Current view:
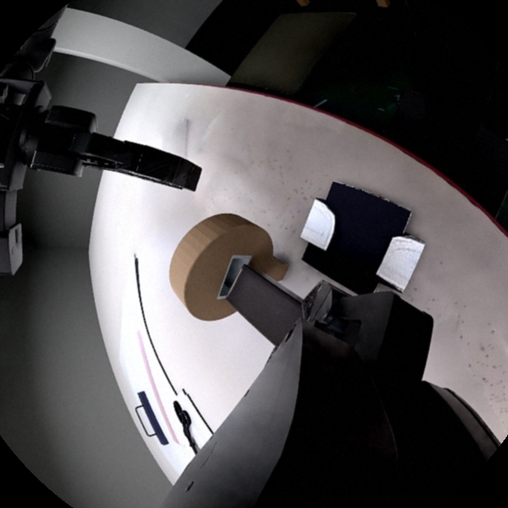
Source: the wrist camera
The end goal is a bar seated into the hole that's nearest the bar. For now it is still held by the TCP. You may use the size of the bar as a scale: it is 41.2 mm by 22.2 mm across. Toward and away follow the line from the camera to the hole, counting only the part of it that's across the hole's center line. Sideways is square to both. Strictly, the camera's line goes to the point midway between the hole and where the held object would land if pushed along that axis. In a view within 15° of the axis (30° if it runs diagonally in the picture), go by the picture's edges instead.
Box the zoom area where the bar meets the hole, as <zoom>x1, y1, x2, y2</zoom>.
<zoom>200, 230, 320, 350</zoom>
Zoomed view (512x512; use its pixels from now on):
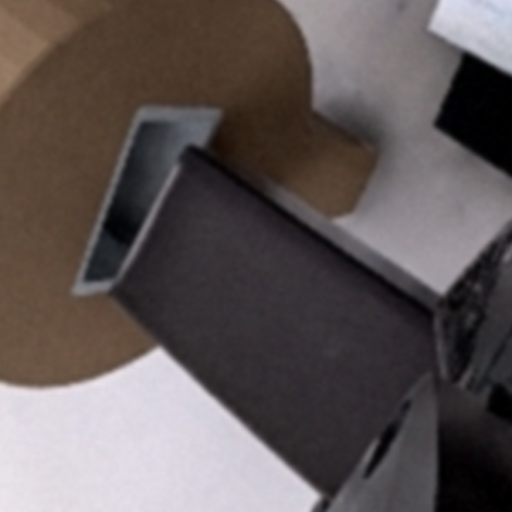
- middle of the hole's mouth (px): [147, 202]
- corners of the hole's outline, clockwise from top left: [140, 120], [213, 121], [153, 273], [80, 283]
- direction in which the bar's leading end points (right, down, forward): [-0.62, -0.39, 0.68]
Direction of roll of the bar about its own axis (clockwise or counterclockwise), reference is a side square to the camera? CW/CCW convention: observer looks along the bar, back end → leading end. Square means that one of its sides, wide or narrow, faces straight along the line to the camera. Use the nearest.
counterclockwise
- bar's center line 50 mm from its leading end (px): [321, 344]
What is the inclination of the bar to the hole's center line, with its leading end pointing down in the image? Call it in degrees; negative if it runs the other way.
0
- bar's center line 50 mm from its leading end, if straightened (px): [330, 353]
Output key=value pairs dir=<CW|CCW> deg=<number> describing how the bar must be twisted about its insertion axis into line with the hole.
dir=CCW deg=13
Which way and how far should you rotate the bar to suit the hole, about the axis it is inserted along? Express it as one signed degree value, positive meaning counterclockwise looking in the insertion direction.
+13°
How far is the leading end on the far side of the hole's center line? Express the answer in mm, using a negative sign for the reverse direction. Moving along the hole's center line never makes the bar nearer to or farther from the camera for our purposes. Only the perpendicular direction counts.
+10.1
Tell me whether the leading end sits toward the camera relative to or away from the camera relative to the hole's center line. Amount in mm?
away, 10.1 mm
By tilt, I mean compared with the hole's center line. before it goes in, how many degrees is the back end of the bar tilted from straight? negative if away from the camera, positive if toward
+7°
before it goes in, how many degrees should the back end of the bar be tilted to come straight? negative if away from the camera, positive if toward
-7°
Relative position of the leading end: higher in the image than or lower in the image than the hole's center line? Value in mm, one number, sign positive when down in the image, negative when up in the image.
+0.1
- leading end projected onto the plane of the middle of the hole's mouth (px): [166, 219]
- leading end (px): [176, 227]
